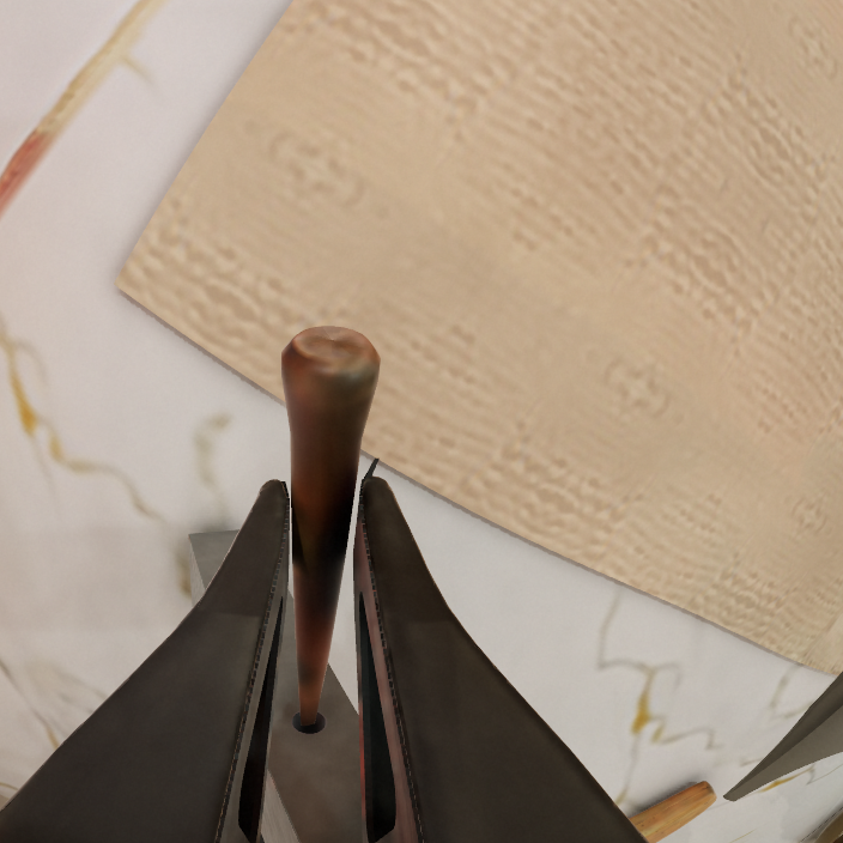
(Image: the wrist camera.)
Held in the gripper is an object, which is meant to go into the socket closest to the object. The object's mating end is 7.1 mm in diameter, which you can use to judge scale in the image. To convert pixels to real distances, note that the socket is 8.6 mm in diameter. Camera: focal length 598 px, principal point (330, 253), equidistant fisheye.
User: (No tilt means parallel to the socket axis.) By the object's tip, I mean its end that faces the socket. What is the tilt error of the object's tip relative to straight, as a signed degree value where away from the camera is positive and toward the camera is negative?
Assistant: +12°

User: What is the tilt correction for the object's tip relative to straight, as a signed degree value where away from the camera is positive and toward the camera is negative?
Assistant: -12°

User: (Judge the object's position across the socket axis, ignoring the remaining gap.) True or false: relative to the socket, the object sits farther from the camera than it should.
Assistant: False
